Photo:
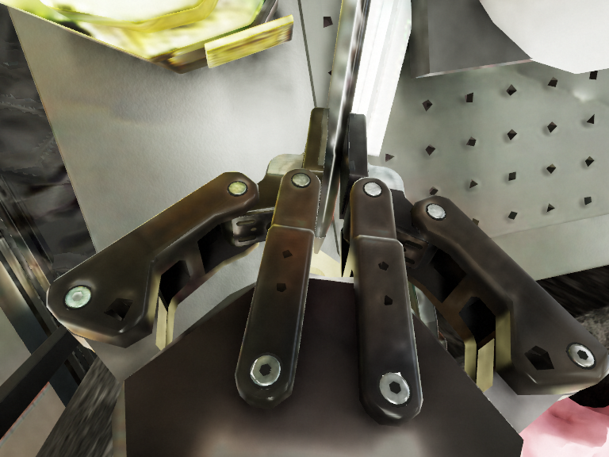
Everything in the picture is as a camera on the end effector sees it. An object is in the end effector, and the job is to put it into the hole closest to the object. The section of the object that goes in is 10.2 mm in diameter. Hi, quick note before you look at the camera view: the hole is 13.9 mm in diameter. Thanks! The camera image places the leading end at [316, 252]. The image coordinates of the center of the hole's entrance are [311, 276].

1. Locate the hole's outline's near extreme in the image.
[309, 287]

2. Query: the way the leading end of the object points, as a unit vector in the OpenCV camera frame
[-0.12, 0.88, 0.46]

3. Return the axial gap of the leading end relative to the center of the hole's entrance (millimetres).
14.2

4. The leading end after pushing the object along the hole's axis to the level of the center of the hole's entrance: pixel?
[313, 273]

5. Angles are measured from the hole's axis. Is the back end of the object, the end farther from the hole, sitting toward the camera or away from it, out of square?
Away from it

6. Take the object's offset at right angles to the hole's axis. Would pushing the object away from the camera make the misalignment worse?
Yes

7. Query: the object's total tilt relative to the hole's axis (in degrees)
11
